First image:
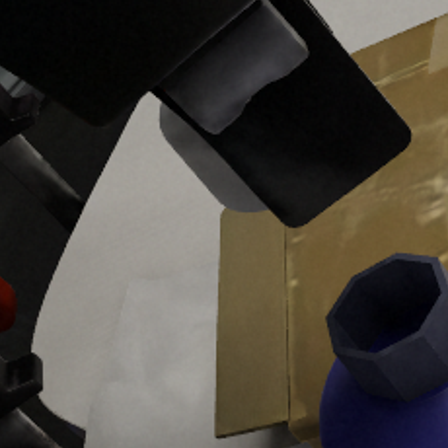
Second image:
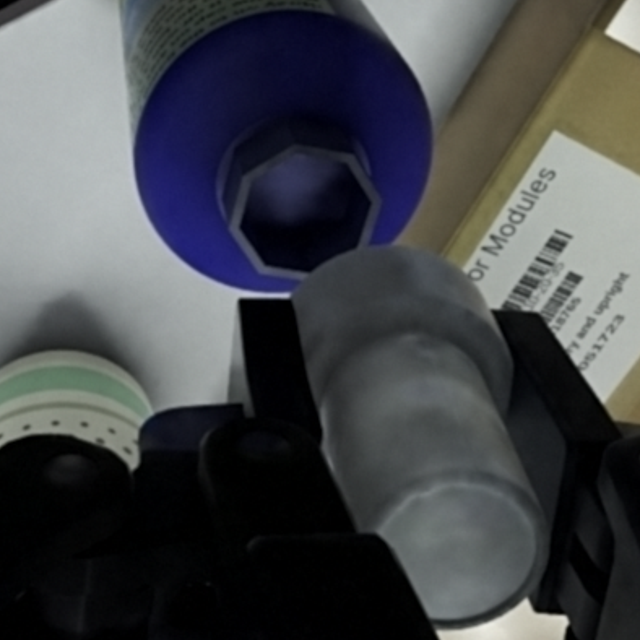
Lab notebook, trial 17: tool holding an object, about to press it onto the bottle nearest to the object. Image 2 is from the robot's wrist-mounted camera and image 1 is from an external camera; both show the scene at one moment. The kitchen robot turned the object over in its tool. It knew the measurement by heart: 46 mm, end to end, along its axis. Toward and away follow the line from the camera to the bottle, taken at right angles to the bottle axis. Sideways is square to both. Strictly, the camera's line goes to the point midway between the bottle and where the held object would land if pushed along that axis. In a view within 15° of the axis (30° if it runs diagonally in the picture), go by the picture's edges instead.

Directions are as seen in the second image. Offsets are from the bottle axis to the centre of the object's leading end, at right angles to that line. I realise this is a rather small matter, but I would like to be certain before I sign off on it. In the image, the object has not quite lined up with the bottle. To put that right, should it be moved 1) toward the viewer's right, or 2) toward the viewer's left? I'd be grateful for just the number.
2

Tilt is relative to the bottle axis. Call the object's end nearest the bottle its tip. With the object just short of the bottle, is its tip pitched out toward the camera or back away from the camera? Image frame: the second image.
Back away from the camera

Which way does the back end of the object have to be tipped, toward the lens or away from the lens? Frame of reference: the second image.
Away from the lens

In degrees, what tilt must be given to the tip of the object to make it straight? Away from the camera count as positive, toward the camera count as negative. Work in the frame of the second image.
-4°

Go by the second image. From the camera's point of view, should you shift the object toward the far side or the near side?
The near side

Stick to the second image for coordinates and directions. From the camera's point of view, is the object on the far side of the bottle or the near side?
The far side

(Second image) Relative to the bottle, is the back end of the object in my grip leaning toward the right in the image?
No

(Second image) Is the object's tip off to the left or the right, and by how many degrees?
The right, 2°
